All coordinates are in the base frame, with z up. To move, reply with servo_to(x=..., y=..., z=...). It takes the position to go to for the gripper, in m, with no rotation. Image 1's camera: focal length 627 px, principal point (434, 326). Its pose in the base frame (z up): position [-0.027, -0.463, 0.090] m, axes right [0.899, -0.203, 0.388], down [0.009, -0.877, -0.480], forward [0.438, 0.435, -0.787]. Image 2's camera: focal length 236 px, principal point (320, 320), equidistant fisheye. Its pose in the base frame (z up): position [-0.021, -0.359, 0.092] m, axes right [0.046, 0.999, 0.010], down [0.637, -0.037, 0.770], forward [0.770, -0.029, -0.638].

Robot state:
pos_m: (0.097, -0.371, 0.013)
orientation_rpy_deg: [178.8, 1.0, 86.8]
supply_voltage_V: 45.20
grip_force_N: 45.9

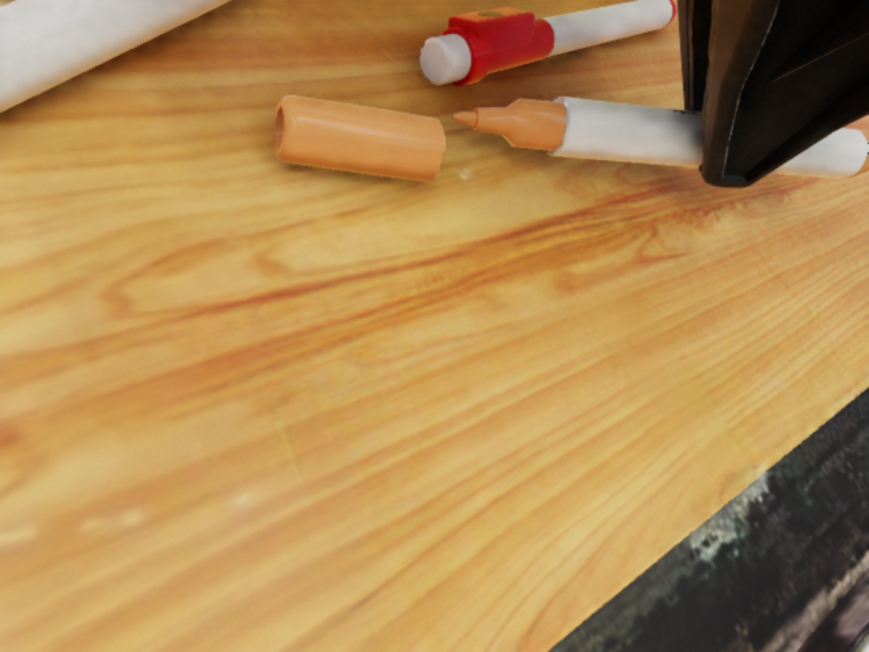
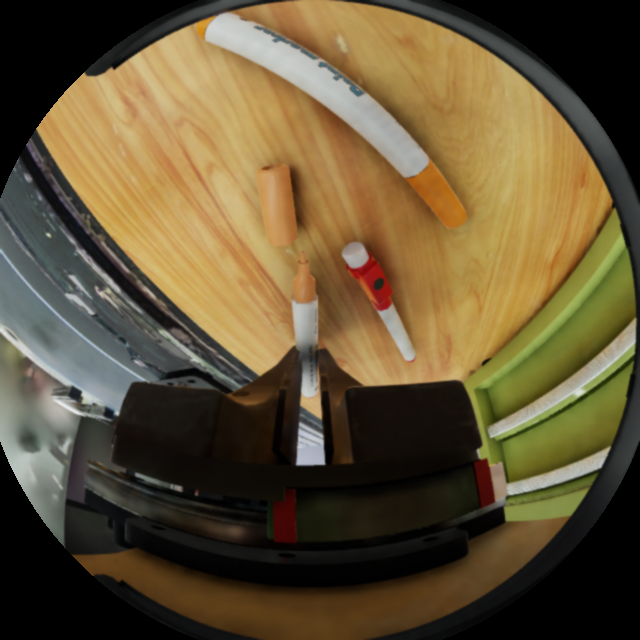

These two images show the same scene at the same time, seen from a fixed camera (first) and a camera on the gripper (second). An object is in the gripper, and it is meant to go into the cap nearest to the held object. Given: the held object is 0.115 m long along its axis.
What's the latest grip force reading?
45.9 N
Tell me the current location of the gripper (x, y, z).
(0.097, -0.371, 0.013)
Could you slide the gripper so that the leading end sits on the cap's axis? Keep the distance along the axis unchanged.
servo_to(x=0.097, y=-0.379, z=0.011)
